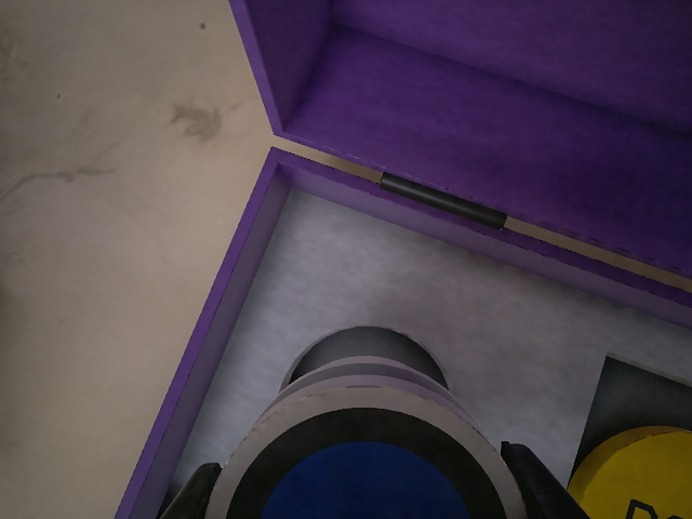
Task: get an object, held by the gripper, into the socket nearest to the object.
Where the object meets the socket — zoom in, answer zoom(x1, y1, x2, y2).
zoom(150, 169, 500, 519)
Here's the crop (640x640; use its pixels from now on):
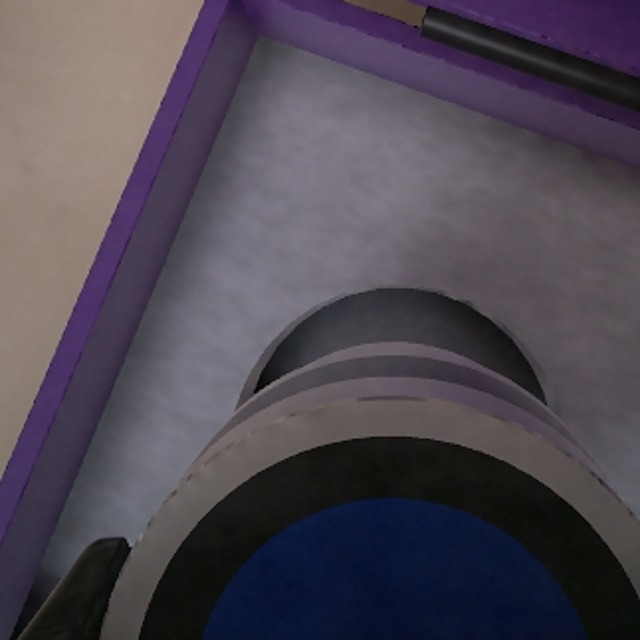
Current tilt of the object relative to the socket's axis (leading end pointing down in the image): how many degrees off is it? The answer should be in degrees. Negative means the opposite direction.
-7.7
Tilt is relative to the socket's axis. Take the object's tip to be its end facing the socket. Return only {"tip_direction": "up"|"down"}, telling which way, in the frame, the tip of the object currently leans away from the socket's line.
{"tip_direction": "up"}
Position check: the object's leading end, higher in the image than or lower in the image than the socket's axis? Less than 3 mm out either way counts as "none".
lower
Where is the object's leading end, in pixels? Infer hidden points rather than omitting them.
(394, 517)
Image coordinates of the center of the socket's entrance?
(396, 455)
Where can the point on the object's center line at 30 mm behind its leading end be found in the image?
(394, 618)
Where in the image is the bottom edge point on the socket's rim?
(397, 638)
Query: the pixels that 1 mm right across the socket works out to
5.9
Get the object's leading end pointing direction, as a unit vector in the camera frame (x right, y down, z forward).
[0.04, 0.03, 1.00]
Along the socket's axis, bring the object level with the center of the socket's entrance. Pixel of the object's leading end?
(396, 482)
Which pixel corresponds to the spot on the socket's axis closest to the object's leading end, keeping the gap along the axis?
(394, 484)
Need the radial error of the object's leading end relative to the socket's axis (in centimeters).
0.4 cm
